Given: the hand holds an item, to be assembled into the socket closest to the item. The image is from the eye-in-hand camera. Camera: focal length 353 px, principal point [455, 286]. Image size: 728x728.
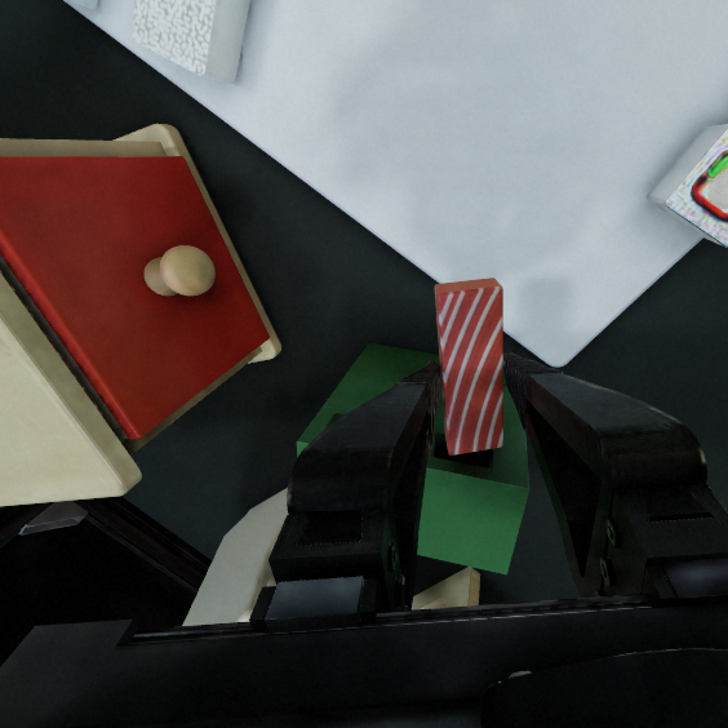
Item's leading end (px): [473, 442]
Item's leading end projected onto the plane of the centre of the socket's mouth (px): [472, 451]
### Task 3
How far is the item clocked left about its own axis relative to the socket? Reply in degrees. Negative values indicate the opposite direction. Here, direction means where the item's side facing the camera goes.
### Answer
-17
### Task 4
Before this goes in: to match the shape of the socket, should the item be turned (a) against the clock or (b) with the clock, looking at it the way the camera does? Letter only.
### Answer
b
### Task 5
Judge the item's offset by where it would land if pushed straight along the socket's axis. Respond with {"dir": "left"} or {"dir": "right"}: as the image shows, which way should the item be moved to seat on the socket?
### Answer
{"dir": "left"}
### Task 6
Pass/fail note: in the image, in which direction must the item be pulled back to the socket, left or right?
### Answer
Left
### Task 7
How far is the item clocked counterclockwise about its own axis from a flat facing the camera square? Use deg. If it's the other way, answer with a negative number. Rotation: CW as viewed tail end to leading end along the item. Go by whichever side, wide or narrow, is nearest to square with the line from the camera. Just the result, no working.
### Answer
10
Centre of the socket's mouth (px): [463, 449]
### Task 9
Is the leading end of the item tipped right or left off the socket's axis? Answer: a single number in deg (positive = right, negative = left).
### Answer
9
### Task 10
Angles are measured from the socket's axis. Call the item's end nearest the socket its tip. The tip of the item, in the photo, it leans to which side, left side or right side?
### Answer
right
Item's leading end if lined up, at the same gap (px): [464, 441]
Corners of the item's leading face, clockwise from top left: [445, 438], [497, 429], [503, 447], [448, 457]
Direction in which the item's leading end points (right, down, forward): [0.05, 0.94, 0.34]
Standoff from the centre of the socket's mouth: 5 mm
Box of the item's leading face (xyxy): [445, 429, 503, 457]
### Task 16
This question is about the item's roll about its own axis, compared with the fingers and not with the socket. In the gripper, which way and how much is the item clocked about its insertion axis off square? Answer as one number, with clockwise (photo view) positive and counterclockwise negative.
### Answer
-8°
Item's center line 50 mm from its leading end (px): [469, 343]
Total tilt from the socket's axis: 10°
